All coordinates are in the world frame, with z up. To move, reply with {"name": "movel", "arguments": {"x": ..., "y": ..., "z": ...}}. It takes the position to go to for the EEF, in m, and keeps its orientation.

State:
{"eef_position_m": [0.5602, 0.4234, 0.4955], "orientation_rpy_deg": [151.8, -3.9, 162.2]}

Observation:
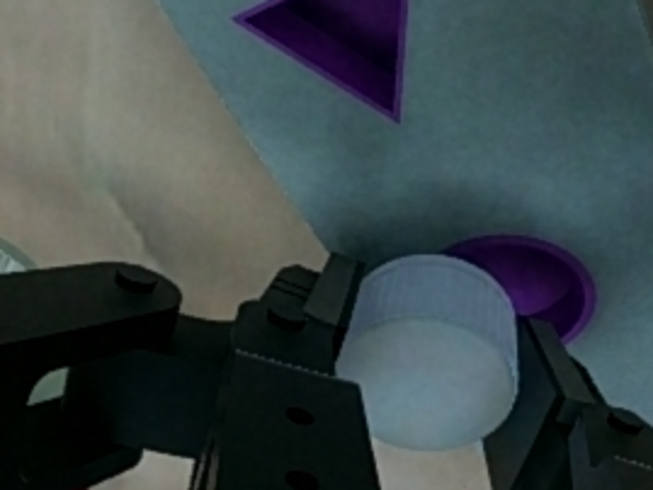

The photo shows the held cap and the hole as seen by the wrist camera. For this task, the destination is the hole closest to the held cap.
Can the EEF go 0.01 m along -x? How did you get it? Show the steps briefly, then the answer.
Now at [0.5602, 0.4234, 0.4955]
Move by [-0.0100, 0.0000, 0.0000]
x: 0.5602 - 0.0100 = 0.5502
y: 0.4234 + 0.0000 = 0.4234
z: 0.4955 + 0.0000 = 0.4955
=> {"name": "movel", "arguments": {"x": 0.5502, "y": 0.4234, "z": 0.4955}}
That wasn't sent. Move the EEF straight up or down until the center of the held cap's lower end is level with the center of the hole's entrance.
{"name": "movel", "arguments": {"x": 0.5602, "y": 0.4234, "z": 0.4850}}
